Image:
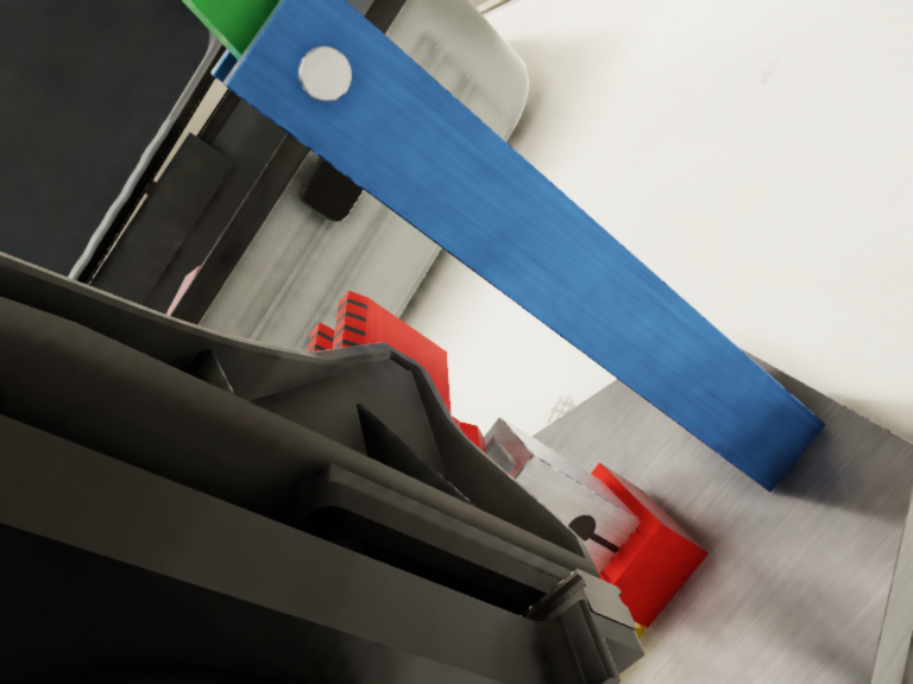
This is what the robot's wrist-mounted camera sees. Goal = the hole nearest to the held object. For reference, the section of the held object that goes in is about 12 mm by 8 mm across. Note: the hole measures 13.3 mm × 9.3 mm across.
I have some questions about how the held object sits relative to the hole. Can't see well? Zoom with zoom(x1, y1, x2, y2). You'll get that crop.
zoom(420, 380, 550, 510)
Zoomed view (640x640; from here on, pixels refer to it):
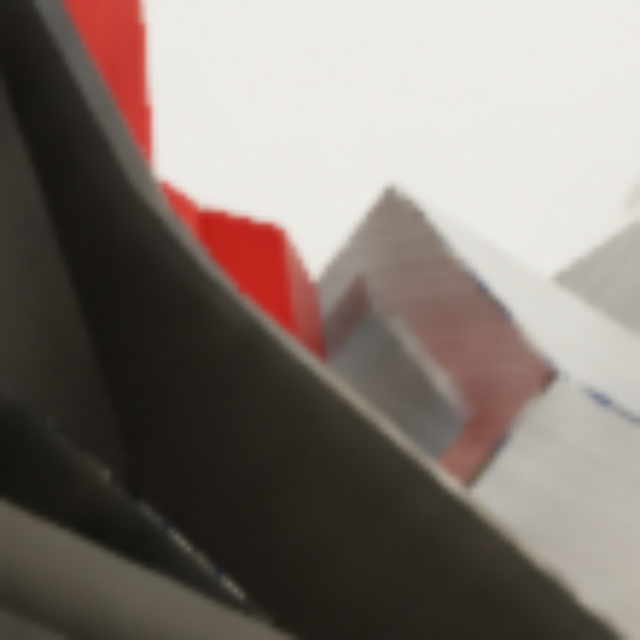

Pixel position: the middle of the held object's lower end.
[302, 383]

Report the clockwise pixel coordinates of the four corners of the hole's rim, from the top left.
[359, 283], [465, 414], [342, 573], [245, 433]

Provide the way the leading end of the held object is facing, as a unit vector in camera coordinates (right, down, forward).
[0.75, 0.52, 0.41]

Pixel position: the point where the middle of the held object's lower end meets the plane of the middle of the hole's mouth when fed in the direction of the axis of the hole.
[327, 398]

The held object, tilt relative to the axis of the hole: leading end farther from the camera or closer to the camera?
Closer

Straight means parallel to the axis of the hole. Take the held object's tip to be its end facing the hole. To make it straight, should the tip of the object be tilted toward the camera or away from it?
The tip should be tilted 5° away from the camera.

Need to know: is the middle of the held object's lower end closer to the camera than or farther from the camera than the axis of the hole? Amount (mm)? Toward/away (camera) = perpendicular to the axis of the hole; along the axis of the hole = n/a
Farther, 3.1 mm

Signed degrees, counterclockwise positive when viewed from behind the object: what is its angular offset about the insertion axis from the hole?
-20

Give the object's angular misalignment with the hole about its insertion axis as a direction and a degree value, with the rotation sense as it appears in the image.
clockwise 20 deg

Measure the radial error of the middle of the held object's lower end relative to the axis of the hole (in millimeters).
3.1 mm

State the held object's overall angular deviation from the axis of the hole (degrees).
5°
